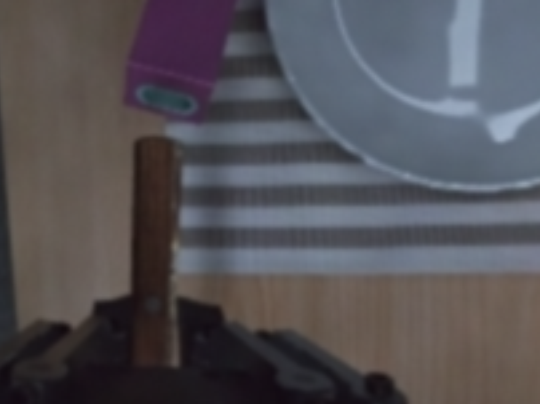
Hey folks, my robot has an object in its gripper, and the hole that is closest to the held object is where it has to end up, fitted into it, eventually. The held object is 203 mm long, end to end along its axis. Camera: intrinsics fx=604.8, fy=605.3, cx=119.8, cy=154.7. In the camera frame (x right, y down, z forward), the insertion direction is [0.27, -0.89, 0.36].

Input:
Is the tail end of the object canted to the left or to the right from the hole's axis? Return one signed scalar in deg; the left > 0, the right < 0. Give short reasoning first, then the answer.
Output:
Leading end at (158, 136)
50 mm back along its center line: (153, 267)
If it were straight, that would be at (124, 259)
The difference has a component of 31.6 px to the right
At about 2.72 px/mm, that's 31.6 / 2.72 = 11.6 mm
Its tail end leans asin(11.6 / 50) = 13° that way, so its leading end points to the left
=> -13
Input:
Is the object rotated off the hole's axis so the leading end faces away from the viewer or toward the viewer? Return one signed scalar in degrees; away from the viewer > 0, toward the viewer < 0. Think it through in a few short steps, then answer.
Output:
If it were straight, the object would be seen about 66° from end-on
It's seen about 81° from end-on
Its tail end leans 81 - 66 = 15° away from the viewer, so its leading end points toward the viewer
=> -15
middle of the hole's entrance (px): (166, 100)
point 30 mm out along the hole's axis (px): (147, 167)
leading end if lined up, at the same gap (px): (155, 139)
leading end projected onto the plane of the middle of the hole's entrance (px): (170, 97)
